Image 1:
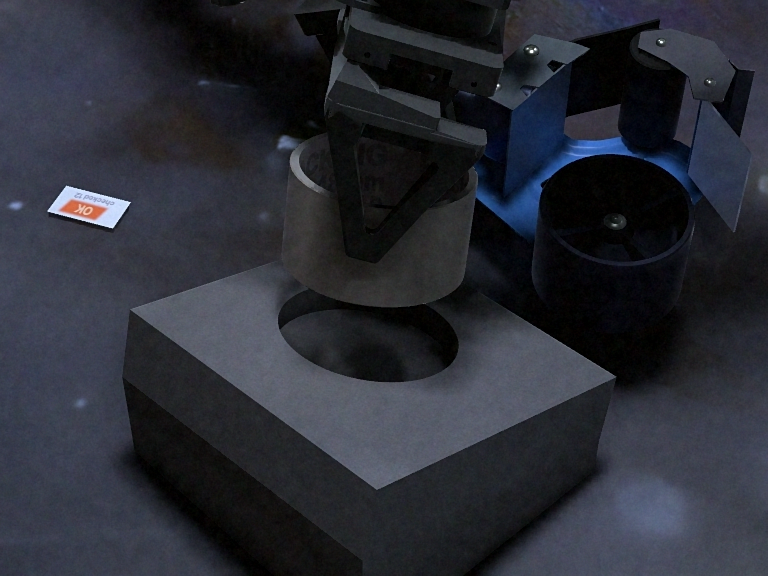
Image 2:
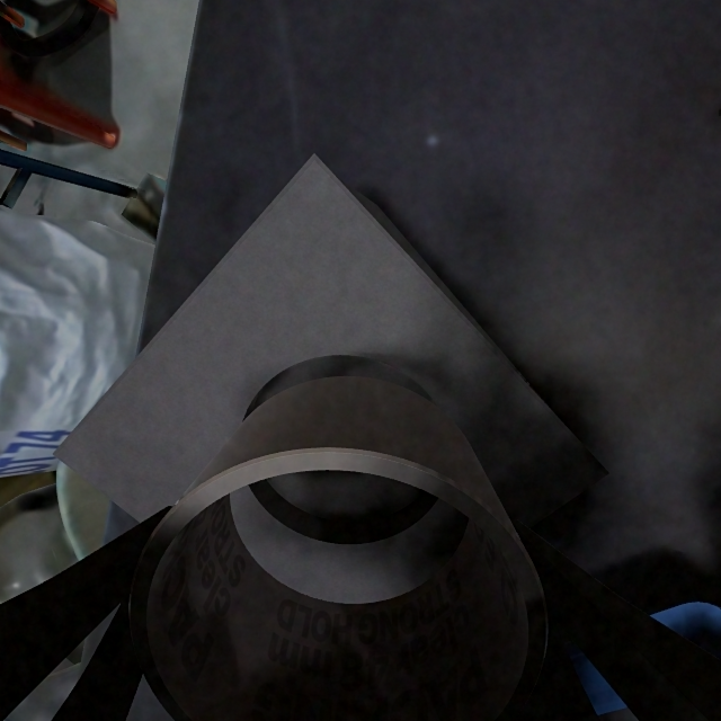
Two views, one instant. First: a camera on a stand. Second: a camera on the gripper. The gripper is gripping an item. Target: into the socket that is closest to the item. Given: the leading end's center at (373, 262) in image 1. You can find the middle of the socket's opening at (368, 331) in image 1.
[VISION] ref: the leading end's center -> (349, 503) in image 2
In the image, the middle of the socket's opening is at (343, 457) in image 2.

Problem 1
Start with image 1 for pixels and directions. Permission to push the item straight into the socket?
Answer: Not yet. Swing the item's rear end 3° right, pivoting on its leading end. Move the item 3.9 mm right and 4.5 mm towards the camera. Then guide it straight in.
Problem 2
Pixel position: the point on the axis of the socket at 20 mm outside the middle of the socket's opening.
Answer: (375, 294)
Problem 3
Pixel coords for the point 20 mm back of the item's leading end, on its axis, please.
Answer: (377, 223)
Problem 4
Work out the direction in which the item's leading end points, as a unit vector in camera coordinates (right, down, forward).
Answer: [-0.11, 0.87, 0.48]
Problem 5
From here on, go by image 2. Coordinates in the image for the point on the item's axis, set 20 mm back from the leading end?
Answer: (344, 546)
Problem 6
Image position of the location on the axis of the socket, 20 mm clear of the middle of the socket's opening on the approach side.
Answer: (338, 486)
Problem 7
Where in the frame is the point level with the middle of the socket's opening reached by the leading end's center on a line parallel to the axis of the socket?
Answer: (355, 449)
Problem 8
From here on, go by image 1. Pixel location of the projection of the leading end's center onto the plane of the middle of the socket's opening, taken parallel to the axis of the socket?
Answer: (361, 324)
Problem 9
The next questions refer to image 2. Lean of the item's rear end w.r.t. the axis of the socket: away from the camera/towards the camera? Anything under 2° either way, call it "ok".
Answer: Towards
